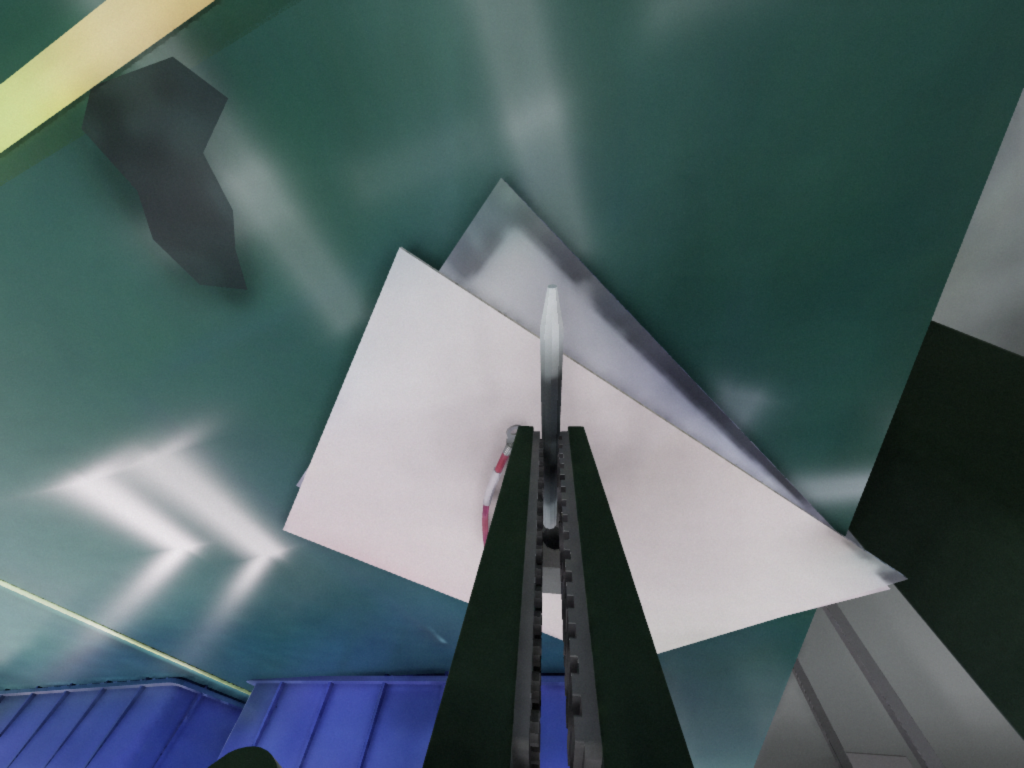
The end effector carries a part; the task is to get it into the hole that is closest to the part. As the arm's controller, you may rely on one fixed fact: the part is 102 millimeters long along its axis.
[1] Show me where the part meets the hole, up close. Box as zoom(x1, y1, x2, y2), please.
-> zoom(470, 430, 640, 600)
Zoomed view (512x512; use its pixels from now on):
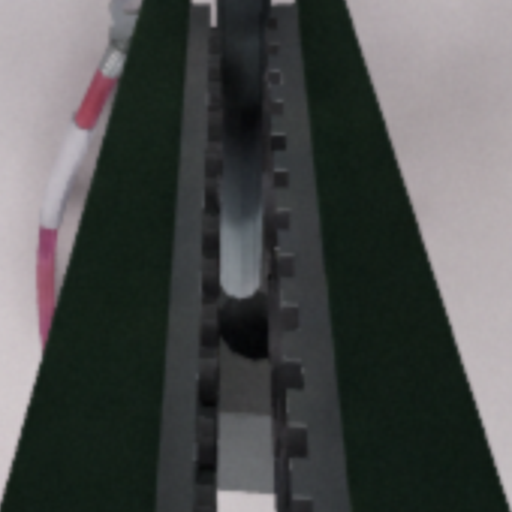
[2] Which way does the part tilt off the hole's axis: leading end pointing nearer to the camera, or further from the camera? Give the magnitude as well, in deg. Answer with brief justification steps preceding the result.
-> If it were straight, the part would be seen about 33° from end-on
It's seen about 26° from end-on
Its tail end leans 33 - 26 = 7° nearer to the camera, so its leading end points further from the camera
So: 7 degrees further
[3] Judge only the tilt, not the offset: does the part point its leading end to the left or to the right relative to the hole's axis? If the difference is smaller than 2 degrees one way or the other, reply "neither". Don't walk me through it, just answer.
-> neither
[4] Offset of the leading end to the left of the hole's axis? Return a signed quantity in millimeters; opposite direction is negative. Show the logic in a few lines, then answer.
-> Leading end at [239, 282], hole at [255, 324]
Gap along the axis ≈ 20.6 mm
Pushed straight in, it lands at [236, 364]
Its miss has a component of 16.6 px to the left
Scale that way ≈ 6.73 px/mm
Offset = 16.6 / 6.73 = 2.5 mm
So: 2.5
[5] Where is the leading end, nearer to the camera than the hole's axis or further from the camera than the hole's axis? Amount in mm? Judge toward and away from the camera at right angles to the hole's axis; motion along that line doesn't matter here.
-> 6.6 mm nearer
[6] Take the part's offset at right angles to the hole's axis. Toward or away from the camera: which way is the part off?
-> Toward the camera
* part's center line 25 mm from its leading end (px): [240, 183]
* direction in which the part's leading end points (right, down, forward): [0.07, 0.76, 0.65]
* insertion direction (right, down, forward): [0.04, 0.83, 0.55]
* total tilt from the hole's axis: 7 degrees
